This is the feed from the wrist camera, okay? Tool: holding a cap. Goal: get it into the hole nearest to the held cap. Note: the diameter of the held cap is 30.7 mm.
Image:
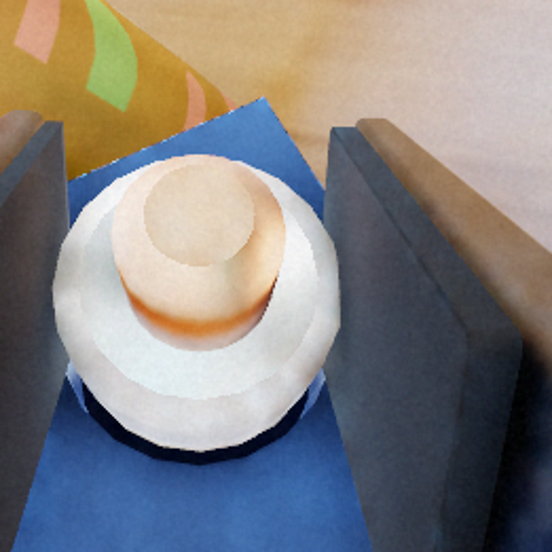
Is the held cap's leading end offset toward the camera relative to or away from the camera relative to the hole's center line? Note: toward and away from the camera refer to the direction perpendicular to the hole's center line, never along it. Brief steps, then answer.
Leading end at [199, 327], hole at [198, 324]
Gap along the axis ≈ 3.9 mm
Pushed straight in, it lands at [198, 336]
Its miss has a component of 11.6 px toward the camera
Scale that way ≈ 7.2 px/mm
Offset = 11.6 / 7.2 = 1.6 mm
Answer: Toward

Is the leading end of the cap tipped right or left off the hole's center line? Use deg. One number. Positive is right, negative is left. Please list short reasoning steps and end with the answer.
Leading end at [199, 327]
30 mm back along its center line: [199, 241]
If it were straight, that would be at [204, 228]
The difference has a component of 4.2 px left
At about 10.96 px/mm, that's 4.2 / 10.96 = 0.4 mm
Its tail end leans asin(0.4 / 30) = 1° that way, so its leading end points right
Answer: 1

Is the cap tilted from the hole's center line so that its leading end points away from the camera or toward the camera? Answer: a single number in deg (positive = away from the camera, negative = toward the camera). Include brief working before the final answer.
If it were straight, the cap would be seen about 18° from end-on
It's seen about 15° from end-on
Its tail end leans 18 - 15 = 3° toward the camera, so its leading end points away from the camera
Answer: 3
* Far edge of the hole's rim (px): [204, 201]
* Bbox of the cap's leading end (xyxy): [77, 216, 319, 450]
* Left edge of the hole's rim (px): [59, 318]
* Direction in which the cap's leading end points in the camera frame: [-0.05, 0.33, 0.94]
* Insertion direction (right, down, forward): [-0.06, 0.37, 0.93]
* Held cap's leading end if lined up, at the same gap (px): [199, 315]
